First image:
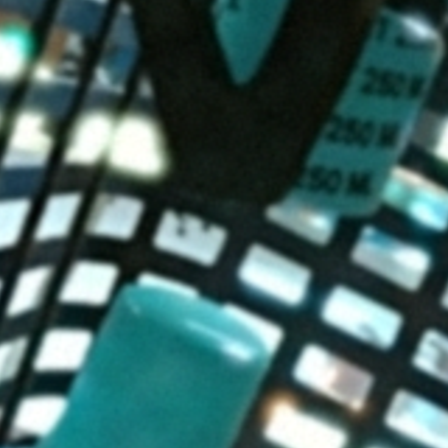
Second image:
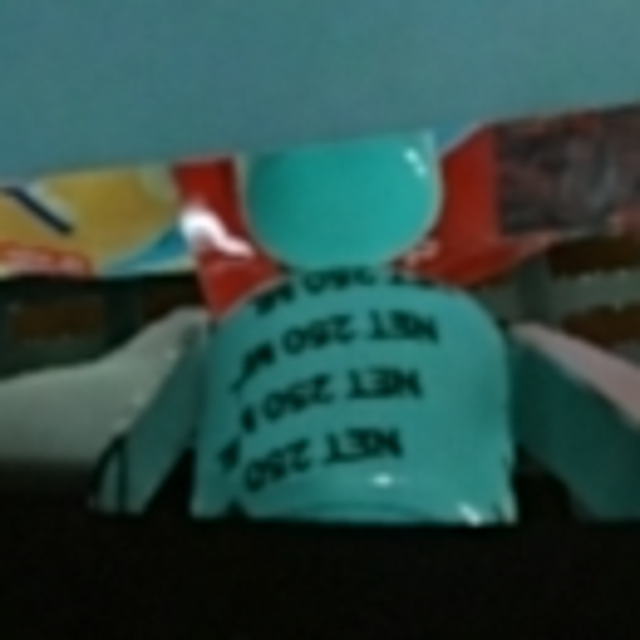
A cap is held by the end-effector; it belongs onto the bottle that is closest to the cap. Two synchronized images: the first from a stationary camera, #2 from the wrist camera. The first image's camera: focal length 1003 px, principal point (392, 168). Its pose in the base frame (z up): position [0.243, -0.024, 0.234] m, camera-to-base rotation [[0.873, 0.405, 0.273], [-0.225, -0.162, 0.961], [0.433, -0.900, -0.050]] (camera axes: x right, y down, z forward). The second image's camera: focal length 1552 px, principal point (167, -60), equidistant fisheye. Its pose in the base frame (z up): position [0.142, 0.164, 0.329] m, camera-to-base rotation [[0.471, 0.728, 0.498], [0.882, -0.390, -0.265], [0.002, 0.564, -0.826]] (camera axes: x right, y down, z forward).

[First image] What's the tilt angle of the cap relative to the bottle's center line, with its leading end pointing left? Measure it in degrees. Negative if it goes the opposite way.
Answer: -1.8

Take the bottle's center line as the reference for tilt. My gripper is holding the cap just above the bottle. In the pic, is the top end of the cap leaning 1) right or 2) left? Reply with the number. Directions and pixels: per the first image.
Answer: 2

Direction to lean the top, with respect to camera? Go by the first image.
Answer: Away from the camera.

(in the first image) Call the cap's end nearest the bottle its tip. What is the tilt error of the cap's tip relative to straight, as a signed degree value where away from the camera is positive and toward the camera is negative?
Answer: +5.1°
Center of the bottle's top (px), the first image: (199, 317)
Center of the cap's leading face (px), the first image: (269, 171)
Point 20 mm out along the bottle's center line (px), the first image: (257, 196)
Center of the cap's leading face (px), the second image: (355, 361)
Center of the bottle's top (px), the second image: (342, 208)
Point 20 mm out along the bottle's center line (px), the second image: (357, 332)
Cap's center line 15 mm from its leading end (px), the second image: (353, 470)
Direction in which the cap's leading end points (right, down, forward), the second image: [0.09, -0.56, 0.82]
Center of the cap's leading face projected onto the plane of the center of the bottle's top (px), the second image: (337, 209)
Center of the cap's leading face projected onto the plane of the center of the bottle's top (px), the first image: (199, 318)
